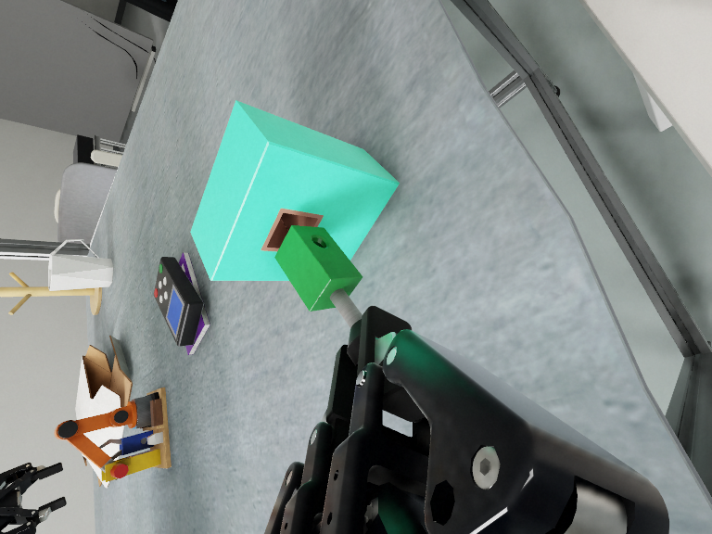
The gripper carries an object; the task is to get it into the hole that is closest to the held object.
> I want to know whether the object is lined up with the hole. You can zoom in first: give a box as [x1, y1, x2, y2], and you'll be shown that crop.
[240, 180, 420, 360]
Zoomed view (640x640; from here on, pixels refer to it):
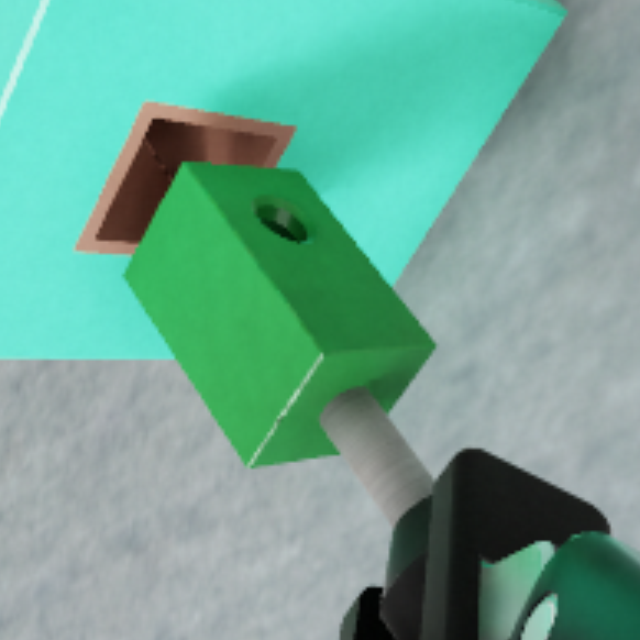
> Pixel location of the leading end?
[211, 221]
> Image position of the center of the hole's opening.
[187, 188]
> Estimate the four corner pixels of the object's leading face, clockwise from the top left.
[182, 159], [299, 169], [236, 275], [120, 276]
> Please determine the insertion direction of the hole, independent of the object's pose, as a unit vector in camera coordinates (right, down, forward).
[-0.51, -0.67, 0.54]
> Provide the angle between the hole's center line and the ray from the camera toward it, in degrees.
46.8°
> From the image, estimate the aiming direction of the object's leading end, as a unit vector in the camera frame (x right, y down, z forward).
[-0.55, -0.69, 0.47]
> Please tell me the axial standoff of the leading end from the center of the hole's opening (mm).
8.5 mm
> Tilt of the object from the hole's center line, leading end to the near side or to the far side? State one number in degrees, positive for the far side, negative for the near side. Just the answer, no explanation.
-4.6
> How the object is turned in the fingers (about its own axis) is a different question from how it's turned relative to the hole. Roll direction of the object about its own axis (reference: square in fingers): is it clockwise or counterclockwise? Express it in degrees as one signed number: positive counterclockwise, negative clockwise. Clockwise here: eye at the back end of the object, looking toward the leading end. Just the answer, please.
0.2
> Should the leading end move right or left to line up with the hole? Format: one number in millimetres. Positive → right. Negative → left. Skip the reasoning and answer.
-0.2
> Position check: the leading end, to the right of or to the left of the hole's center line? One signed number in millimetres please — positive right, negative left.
0.2
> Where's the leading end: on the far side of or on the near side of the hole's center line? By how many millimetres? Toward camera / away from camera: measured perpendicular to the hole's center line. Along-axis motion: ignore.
Near side, 0.2 mm
